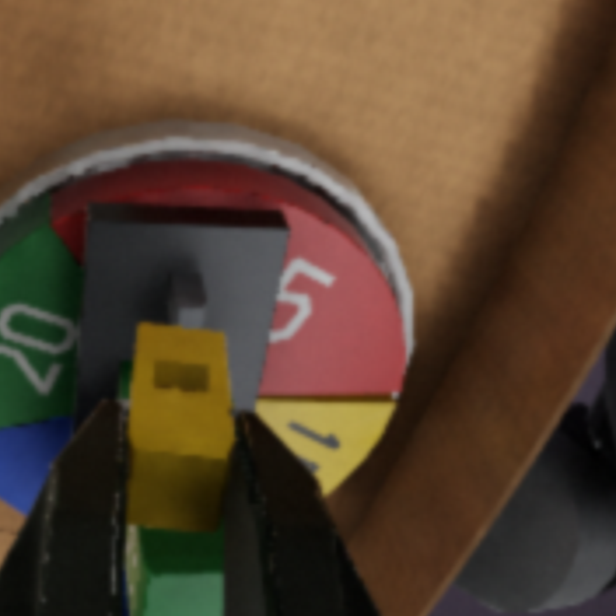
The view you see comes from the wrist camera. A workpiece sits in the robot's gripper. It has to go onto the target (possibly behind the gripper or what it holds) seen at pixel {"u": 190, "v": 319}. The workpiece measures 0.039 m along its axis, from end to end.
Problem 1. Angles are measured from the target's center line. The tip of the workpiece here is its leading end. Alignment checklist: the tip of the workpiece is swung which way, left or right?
right
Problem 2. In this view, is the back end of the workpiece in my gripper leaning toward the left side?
Yes
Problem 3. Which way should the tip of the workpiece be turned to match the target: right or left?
Left
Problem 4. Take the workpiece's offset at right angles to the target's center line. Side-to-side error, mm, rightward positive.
-4.0 mm
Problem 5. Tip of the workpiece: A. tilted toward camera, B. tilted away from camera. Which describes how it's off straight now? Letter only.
B
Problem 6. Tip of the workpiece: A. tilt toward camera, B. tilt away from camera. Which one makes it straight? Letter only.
A
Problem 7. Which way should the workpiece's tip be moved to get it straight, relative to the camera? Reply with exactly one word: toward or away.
toward
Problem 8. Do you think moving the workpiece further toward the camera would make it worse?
Yes
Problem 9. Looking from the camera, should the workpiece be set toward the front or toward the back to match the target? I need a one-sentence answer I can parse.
It should be set toward the back.
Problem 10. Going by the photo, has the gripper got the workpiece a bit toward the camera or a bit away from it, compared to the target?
A bit toward the camera, 8.6 mm.
